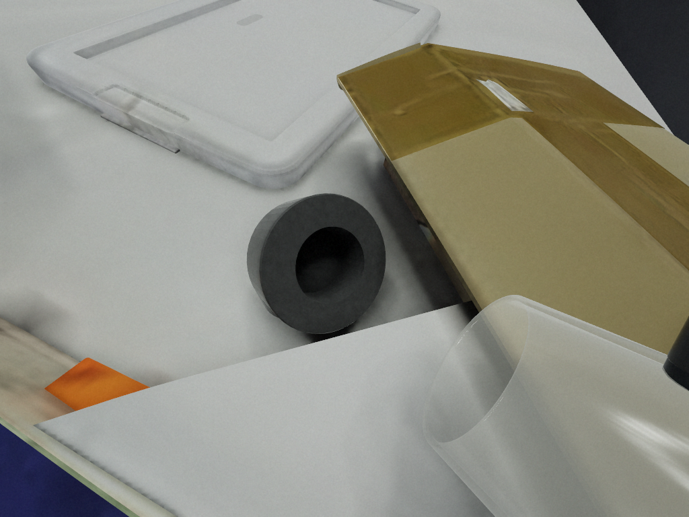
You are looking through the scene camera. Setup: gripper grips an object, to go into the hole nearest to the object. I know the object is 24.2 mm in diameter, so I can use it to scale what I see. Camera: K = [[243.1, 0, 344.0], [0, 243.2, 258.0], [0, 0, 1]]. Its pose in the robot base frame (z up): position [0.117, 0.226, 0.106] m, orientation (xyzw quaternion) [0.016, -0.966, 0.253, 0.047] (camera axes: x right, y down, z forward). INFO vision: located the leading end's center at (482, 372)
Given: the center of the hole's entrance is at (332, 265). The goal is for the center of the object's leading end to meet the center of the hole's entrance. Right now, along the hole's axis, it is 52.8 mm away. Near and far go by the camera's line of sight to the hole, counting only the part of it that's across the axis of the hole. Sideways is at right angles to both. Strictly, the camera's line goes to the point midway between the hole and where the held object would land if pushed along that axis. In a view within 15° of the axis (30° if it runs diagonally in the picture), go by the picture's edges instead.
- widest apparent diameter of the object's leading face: 174 px
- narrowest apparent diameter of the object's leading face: 71 px
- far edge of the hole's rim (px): (361, 278)
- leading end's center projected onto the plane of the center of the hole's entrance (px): (320, 289)
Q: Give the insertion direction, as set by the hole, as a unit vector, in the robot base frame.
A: [0.45, -0.51, -0.73]
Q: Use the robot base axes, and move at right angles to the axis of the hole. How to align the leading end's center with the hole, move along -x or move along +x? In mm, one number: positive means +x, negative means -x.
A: -3.5
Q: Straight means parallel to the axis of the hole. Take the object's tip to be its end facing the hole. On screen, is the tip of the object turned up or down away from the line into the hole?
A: up
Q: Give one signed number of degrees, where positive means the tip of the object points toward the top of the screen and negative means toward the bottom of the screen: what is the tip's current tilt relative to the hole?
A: 9
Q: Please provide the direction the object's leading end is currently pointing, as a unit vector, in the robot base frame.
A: [0.44, -0.64, -0.62]
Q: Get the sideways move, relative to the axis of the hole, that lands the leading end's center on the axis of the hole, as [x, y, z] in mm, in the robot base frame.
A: [-3.5, -7.2, 2.9]
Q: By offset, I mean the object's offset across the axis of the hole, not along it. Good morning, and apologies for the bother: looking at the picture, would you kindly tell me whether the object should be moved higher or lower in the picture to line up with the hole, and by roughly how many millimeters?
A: Higher, by 8.5 mm
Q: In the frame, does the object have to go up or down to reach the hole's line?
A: It has to go up in the frame.
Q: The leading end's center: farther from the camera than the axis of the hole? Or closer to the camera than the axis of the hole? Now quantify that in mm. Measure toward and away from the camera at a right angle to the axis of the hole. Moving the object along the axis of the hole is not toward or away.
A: 0.9 mm closer
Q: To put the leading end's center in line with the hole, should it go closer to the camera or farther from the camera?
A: farther
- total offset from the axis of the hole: 8.6 mm
